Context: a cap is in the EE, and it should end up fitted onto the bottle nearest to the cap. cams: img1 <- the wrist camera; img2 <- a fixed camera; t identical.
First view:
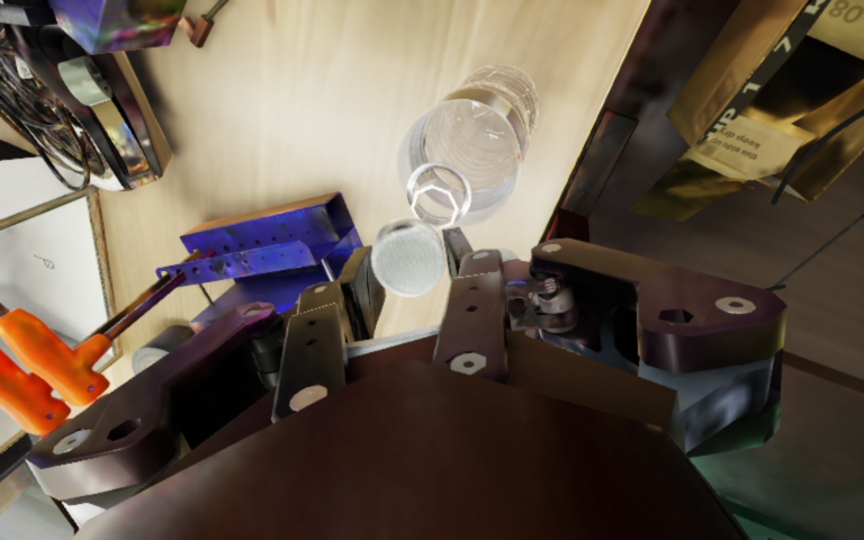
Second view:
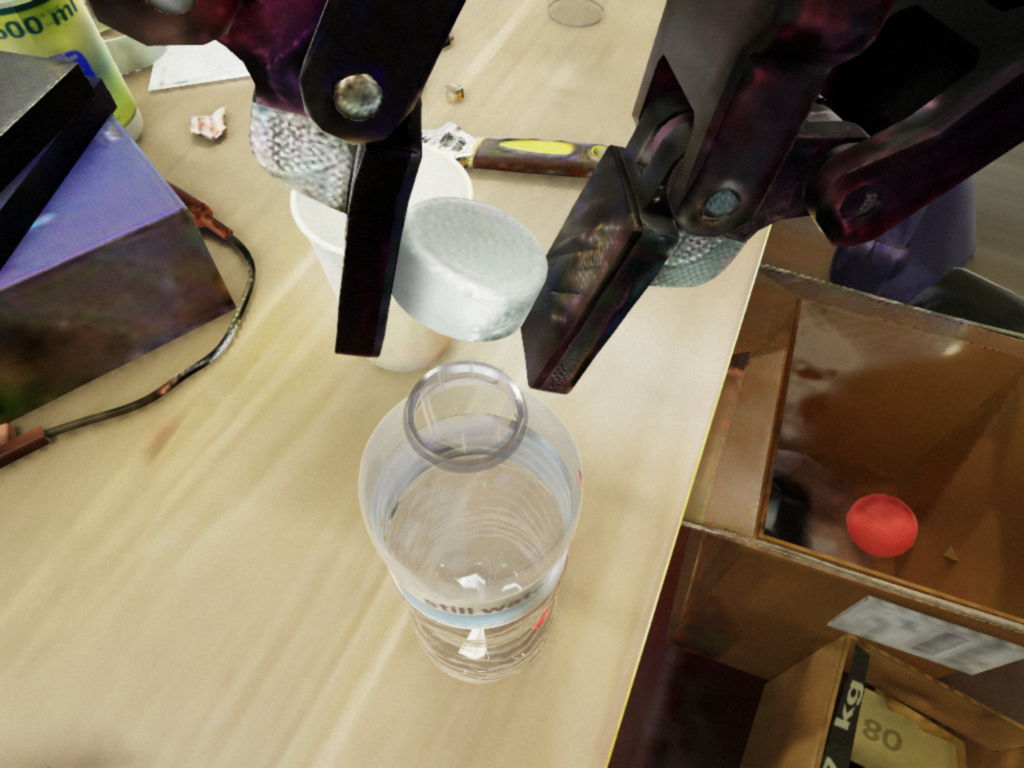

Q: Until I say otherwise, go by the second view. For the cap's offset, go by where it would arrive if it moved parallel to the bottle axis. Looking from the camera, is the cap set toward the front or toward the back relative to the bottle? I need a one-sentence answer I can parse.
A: It is set toward the front.
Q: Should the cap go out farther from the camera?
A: Yes
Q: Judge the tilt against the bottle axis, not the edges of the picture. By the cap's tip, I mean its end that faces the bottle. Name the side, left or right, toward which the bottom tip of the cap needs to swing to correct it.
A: right
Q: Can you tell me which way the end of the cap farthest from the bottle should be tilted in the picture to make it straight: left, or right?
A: Left
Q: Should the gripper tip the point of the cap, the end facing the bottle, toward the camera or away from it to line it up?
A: Away from it
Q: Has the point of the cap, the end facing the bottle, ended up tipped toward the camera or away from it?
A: Toward the camera
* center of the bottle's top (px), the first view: (434, 208)
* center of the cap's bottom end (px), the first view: (408, 251)
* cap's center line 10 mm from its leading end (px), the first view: (407, 260)
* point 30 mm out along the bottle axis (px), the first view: (413, 239)
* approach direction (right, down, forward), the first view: [0.26, -0.51, 0.82]
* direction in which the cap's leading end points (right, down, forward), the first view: [-0.02, -0.33, 0.94]
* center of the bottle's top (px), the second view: (467, 394)
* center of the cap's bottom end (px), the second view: (458, 288)
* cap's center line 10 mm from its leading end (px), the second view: (474, 243)
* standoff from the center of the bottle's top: 0.037 m
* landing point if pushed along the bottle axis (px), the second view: (465, 400)
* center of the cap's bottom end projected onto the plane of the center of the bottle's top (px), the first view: (434, 212)
